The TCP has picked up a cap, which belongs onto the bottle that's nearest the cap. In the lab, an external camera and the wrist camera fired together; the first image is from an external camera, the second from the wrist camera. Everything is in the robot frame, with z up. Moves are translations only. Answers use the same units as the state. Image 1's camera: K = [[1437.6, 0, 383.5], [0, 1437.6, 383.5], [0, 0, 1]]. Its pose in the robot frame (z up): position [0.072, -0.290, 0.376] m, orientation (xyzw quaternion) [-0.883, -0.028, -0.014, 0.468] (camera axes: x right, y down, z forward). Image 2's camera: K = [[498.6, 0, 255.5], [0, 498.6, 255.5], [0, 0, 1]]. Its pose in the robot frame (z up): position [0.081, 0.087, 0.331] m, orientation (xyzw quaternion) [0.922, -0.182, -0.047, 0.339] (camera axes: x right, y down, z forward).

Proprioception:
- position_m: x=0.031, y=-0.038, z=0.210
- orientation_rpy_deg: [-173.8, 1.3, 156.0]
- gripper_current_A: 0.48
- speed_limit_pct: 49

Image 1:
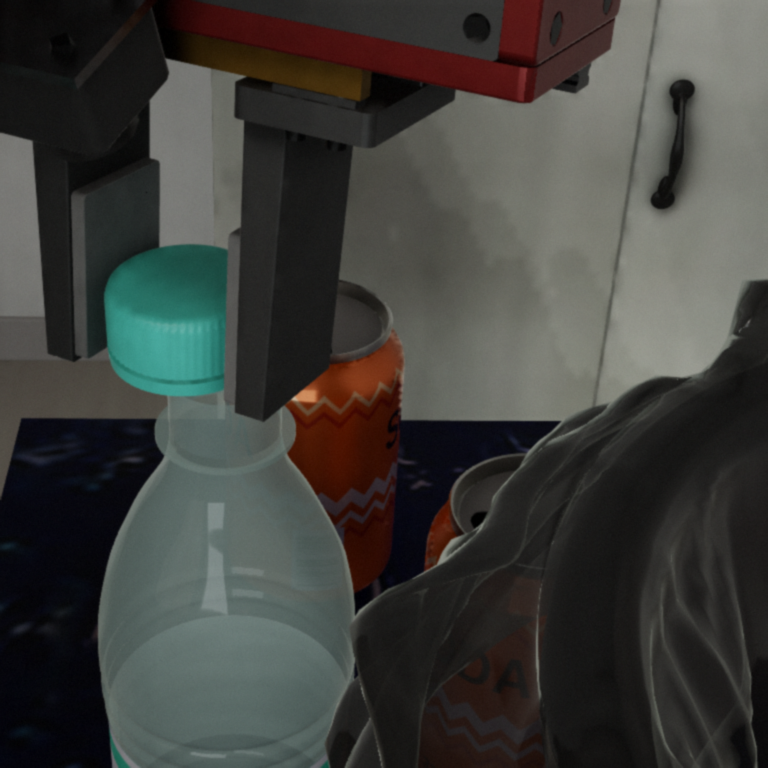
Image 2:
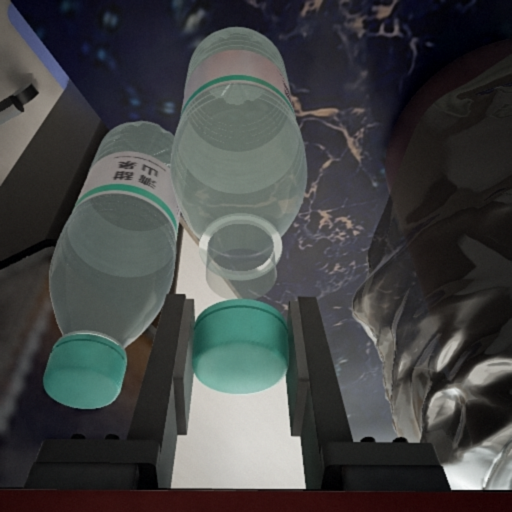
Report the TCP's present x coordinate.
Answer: 0.031
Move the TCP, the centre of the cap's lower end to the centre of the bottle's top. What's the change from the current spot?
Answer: x=0.006, y=0.012, z=-0.028
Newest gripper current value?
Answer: 0.48 A
